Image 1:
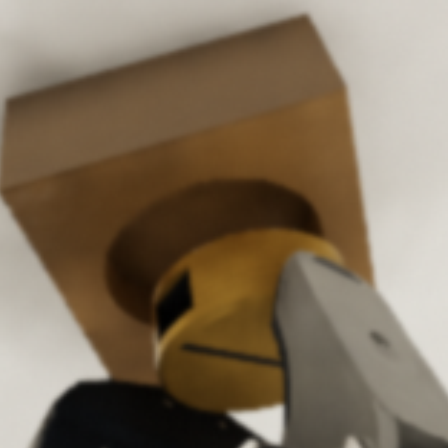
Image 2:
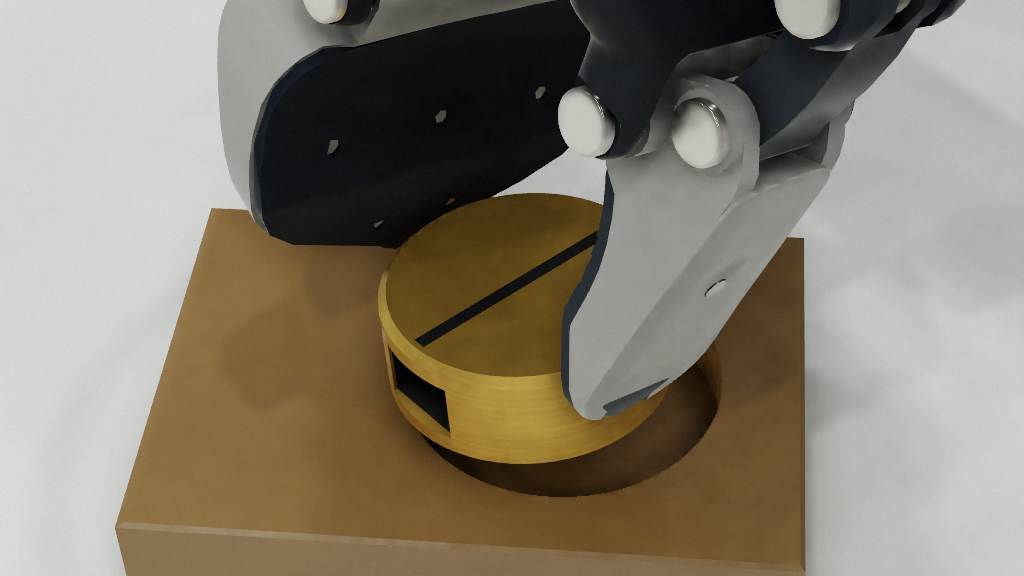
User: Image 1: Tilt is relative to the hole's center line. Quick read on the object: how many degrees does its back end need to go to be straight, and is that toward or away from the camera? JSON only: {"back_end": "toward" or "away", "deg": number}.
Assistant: {"back_end": "toward", "deg": 3}

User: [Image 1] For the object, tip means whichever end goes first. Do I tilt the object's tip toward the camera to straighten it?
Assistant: No.

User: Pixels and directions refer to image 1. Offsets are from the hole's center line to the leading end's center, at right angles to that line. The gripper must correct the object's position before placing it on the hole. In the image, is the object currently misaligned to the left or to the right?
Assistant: To the right

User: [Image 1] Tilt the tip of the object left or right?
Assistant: Left

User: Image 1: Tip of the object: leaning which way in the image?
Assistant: Right

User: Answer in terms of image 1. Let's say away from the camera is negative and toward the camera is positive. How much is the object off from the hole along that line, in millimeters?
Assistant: -4 mm

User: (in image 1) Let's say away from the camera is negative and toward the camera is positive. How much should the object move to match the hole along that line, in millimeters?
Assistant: +4 mm
